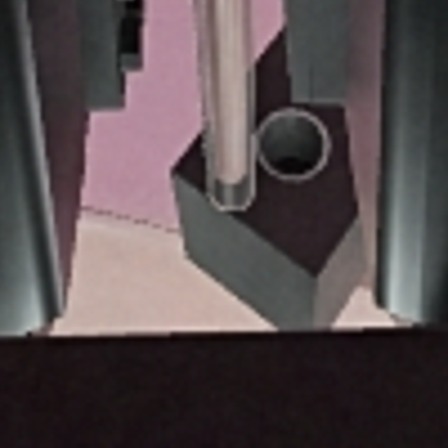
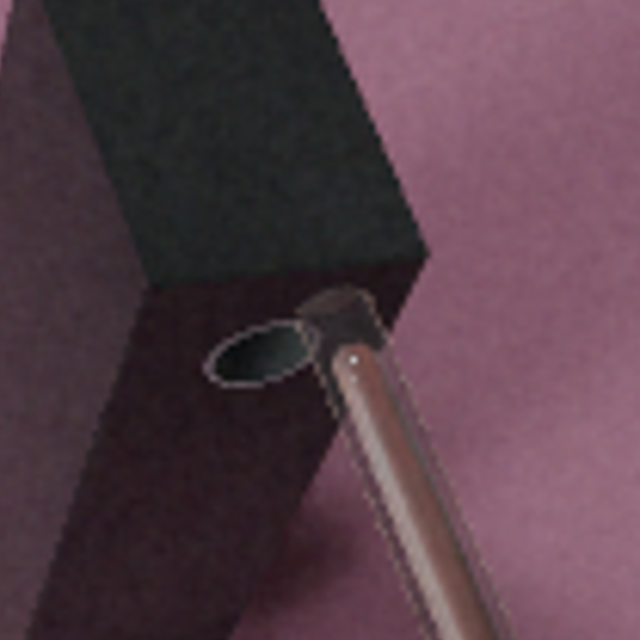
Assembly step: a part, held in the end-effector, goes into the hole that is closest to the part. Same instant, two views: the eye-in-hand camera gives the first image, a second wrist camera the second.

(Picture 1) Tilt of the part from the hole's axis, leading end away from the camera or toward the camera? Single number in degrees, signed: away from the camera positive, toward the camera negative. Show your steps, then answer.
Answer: Leading end at (231, 192)
30 mm back along its center line: (226, 70)
If it were straight, that would be at (222, 95)
The difference has a component of 25.6 px away from the camera
At about 7.3 px/mm, that's 25.6 / 7.3 = 3.5 mm
Its rear end leans asin(3.5 / 30) = 7° that way, so its leading end points toward the camera
Final answer: -7

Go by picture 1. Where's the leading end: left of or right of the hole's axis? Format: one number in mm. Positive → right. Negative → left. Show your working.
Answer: Leading end at (231, 192), hole at (292, 144)
Gap along the axis ≈ 2.3 mm
Pushed straight in, it lands at (232, 198)
Its miss has a component of 62.1 px left
Scale that way ≈ 6.71 px/mm
Offset = 62.1 / 6.71 = 9.3 mm
Final answer: -9.3

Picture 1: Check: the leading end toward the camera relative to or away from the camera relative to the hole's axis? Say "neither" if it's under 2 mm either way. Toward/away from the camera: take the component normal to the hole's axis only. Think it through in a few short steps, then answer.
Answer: Picture 1: leading end at (231, 192), hole at (292, 144)
Picture 2: leading end at (330, 301), hole at (264, 354)
Let g be the gap along the axis, d the offset away from picture 1's camera, and s the offset to the right in picture 1
s ≈ -9.3 mm
In picture 1 it looks -6.8 mm out along the axis: 0.41 g + 0.91 d + 0.06 s = -6.8
In picture 2 it looks -2.6 mm out along the axis: 0.88 g + 0.45 d + 0.11 s = -2.6
Solving: g = 2.2 mm, d = -7.9 mm
Final answer: toward
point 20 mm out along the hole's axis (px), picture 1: (292, 81)
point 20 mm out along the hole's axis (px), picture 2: (336, 536)
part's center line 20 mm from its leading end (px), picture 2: (412, 497)
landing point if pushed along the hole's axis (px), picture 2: (321, 280)

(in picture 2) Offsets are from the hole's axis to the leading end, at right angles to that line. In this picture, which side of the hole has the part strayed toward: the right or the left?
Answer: It has strayed toward the right.

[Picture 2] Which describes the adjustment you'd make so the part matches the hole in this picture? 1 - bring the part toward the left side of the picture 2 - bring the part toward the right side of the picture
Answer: 1
